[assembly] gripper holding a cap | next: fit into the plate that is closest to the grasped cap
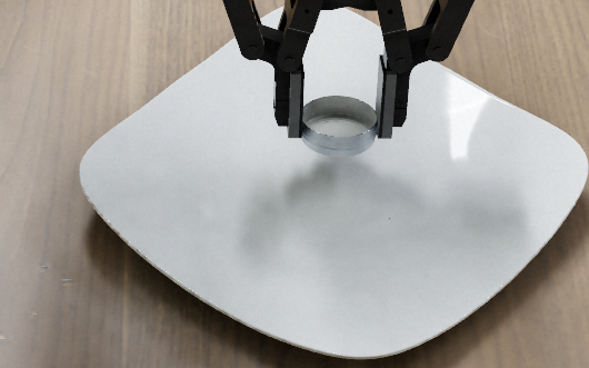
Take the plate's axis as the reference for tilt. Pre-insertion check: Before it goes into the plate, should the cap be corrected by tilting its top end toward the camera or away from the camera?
Its top end should be tilted 10° toward the camera.

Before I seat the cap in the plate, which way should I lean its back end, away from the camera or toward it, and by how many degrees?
Toward the camera, by 10 degrees.

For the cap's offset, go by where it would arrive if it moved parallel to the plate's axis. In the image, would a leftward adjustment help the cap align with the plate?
No

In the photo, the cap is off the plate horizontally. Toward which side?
The left side

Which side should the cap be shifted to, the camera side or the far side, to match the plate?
The camera side, 20.9 mm.
